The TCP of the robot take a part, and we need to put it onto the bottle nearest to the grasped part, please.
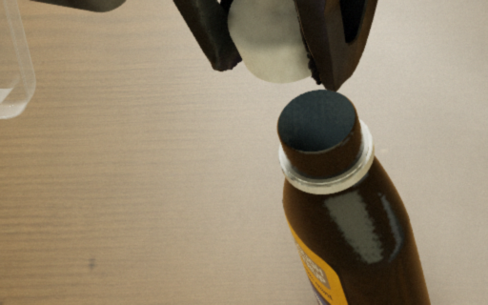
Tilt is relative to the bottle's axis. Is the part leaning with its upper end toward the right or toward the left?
Its upper end is leaning toward the left.
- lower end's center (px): (291, 40)
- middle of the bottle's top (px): (316, 120)
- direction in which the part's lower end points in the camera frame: [0.31, 0.54, 0.78]
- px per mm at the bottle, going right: 3.3
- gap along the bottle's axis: 37.6 mm
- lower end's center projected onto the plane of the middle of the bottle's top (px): (316, 119)
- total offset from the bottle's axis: 0.3 mm
